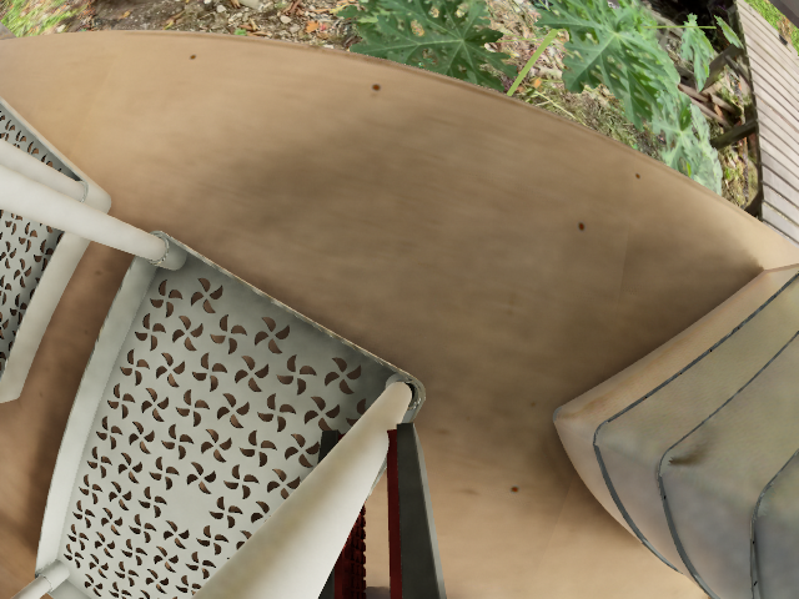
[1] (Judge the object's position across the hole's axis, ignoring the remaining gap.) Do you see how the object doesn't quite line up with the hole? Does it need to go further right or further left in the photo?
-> It needs to go further right.
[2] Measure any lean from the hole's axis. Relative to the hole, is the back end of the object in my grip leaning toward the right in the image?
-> No
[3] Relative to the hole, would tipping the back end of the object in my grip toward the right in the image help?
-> Yes
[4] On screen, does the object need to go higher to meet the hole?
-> No
